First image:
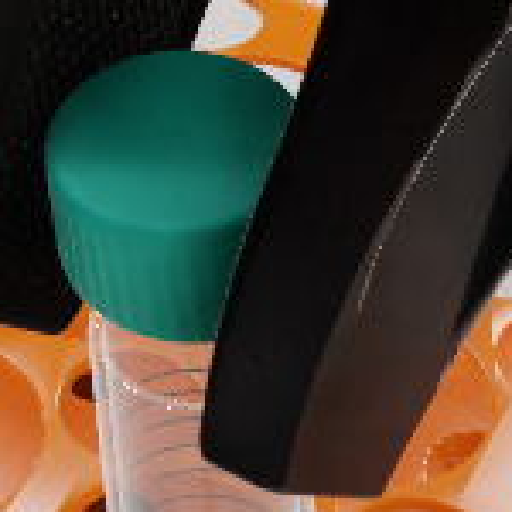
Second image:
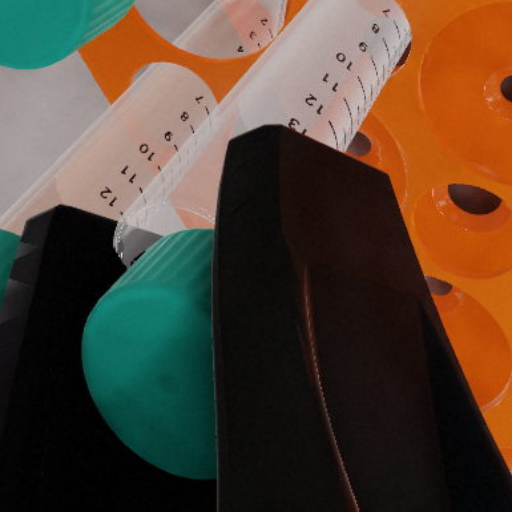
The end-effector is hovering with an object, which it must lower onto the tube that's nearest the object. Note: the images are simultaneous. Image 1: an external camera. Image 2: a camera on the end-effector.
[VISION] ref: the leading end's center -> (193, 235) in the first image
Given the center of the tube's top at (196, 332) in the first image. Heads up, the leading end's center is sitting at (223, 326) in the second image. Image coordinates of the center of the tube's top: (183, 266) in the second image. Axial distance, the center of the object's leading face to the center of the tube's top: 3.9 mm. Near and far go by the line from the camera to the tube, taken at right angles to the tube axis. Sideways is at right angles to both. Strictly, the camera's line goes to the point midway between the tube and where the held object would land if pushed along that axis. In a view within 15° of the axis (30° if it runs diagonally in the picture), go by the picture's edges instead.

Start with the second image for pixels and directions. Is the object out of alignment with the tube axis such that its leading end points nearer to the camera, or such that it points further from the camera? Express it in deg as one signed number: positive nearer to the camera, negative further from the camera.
-5

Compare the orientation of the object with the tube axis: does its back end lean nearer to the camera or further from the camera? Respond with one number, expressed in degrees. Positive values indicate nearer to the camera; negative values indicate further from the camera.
5

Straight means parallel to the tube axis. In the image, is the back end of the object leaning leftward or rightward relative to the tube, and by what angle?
Leftward, 8°

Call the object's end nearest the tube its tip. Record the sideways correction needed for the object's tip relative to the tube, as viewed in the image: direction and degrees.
Left, 8°

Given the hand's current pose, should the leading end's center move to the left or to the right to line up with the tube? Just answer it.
left

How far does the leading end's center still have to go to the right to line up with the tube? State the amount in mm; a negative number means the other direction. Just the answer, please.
-6.7
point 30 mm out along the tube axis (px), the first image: (175, 12)
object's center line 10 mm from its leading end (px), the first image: (175, 148)
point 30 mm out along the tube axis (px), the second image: (33, 479)
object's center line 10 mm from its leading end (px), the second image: (174, 378)
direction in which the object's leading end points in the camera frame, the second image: [0.50, -0.24, 0.83]
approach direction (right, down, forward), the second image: [0.42, -0.39, 0.82]
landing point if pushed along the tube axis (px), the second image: (237, 302)
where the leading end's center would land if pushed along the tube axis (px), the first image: (195, 272)

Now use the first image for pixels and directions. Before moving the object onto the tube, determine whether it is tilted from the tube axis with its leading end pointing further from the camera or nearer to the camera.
further

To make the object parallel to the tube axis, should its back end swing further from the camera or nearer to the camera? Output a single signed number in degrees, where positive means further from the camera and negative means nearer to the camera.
8

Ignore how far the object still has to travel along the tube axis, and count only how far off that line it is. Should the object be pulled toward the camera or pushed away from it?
pulled
